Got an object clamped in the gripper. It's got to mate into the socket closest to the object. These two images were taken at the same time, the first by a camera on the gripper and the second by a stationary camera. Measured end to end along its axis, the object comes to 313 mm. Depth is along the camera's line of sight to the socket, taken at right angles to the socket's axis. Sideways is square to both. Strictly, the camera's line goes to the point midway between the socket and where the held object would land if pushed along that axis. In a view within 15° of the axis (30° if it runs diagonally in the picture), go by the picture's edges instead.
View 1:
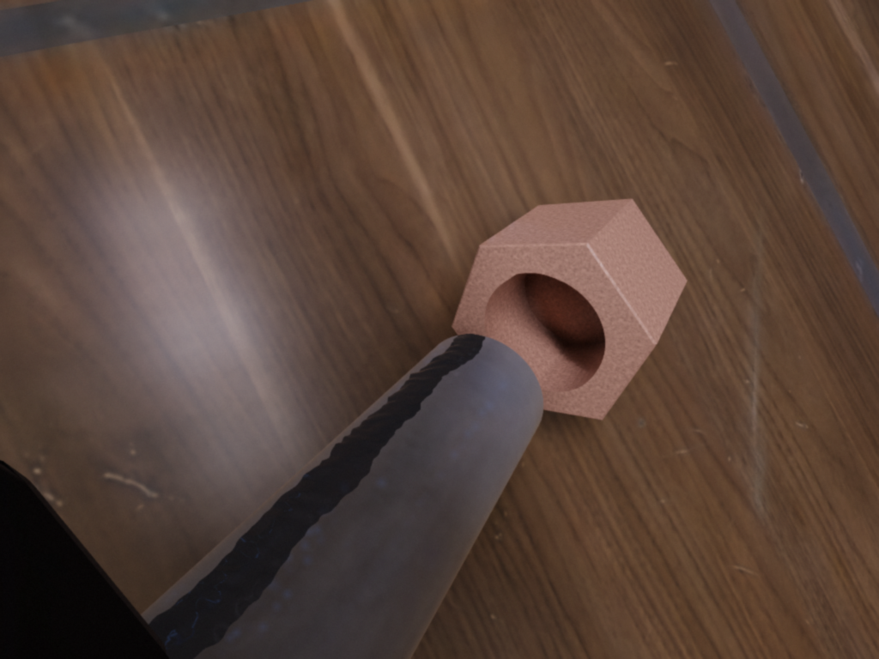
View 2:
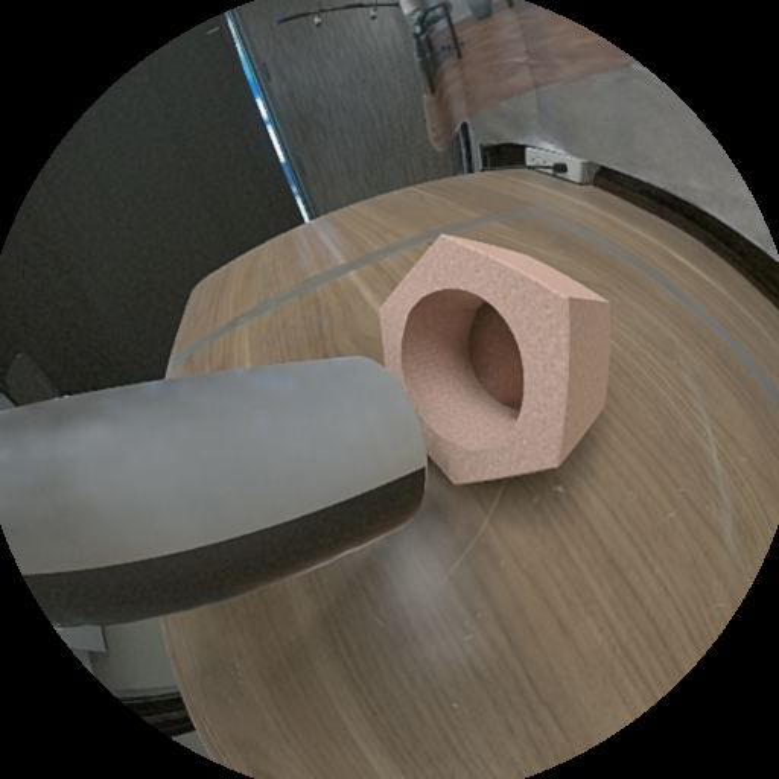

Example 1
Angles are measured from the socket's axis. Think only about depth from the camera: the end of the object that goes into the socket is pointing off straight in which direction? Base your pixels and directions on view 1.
Away from the camera
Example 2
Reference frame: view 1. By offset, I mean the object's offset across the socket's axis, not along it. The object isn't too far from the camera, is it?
Yes, it is.
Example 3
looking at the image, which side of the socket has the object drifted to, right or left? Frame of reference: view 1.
left
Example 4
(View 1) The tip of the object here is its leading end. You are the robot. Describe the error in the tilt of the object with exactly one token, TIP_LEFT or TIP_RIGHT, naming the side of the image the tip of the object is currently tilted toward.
TIP_LEFT
